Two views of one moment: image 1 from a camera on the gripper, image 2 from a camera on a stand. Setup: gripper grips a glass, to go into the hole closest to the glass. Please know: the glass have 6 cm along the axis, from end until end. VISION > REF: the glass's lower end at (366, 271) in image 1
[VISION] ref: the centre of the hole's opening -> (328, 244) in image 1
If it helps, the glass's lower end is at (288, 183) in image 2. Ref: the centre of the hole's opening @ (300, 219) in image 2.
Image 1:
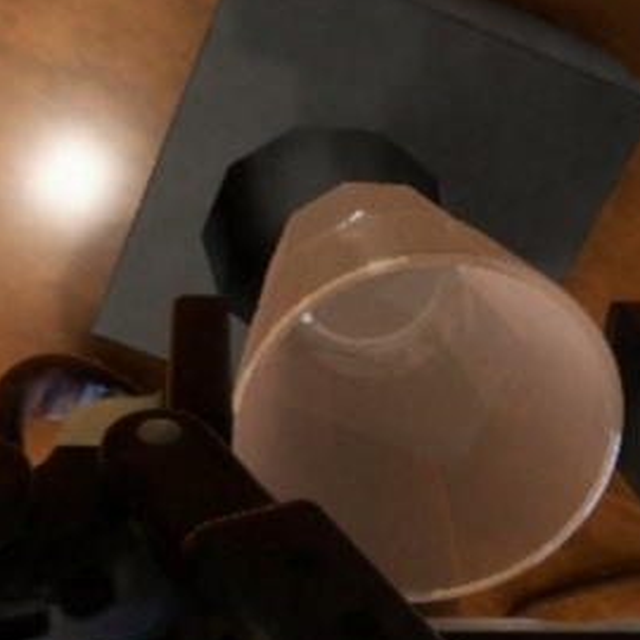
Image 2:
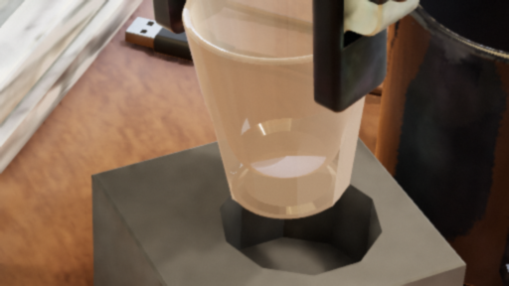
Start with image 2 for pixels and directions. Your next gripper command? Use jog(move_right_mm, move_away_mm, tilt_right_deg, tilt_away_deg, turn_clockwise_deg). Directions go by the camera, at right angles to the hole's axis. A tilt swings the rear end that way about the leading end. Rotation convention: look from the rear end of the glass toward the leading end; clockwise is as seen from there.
jog(4.3, -5.5, 5, -3, 0)
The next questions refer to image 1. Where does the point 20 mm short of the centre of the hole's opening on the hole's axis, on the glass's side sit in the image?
(329, 288)
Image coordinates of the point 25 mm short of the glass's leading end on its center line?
(387, 329)
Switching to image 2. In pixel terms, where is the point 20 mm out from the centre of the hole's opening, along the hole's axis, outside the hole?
(304, 166)
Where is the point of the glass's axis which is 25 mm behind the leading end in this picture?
(285, 113)
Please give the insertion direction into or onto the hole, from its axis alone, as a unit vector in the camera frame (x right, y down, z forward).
[-0.04, 0.78, 0.62]
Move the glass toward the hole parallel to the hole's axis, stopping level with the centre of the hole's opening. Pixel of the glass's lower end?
(286, 206)
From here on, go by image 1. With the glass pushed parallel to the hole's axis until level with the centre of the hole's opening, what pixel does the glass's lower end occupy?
(364, 253)
